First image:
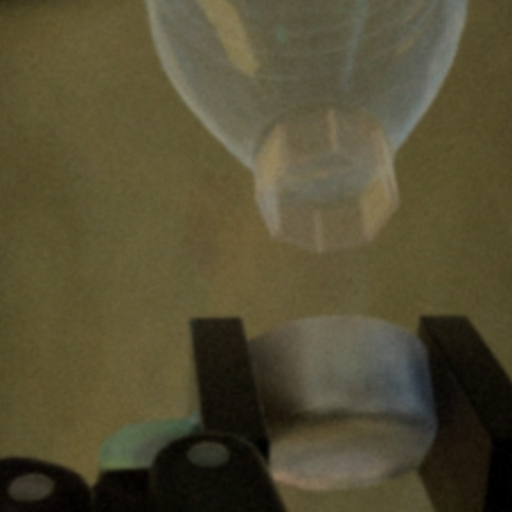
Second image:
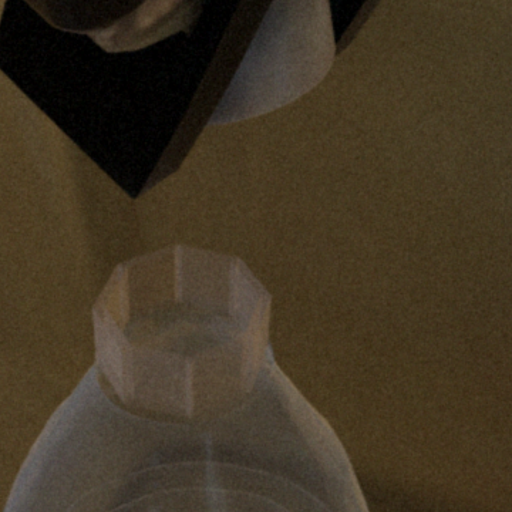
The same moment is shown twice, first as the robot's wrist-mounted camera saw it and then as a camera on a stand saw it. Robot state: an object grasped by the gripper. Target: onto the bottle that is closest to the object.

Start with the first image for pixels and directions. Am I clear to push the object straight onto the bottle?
No. Swing the object's tail end 13° towards the camera, pivoting on its leading end. Move the object 2 mm right and 2 mm away from the camera. Then guide it straight on.

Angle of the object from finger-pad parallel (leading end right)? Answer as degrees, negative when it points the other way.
0
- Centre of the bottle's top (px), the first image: (327, 203)
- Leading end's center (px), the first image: (327, 361)
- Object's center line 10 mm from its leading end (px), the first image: (333, 426)
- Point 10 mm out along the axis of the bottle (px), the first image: (331, 246)
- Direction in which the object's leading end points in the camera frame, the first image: [-0.02, -0.86, 0.51]
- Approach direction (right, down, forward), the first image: [0.01, -0.73, 0.68]
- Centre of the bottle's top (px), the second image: (183, 300)
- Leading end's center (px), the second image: (211, 71)
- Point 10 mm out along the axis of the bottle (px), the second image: (183, 244)
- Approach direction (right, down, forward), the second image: [-0.14, 0.76, 0.63]
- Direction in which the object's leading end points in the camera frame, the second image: [0.06, 0.82, 0.57]
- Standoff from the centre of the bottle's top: 35 mm
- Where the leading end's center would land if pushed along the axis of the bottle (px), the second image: (207, 296)
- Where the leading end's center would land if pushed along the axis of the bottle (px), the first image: (312, 194)

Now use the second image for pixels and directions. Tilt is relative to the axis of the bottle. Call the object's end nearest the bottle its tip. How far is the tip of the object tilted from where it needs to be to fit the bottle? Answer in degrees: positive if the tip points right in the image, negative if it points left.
+11°

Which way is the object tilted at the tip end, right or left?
Right
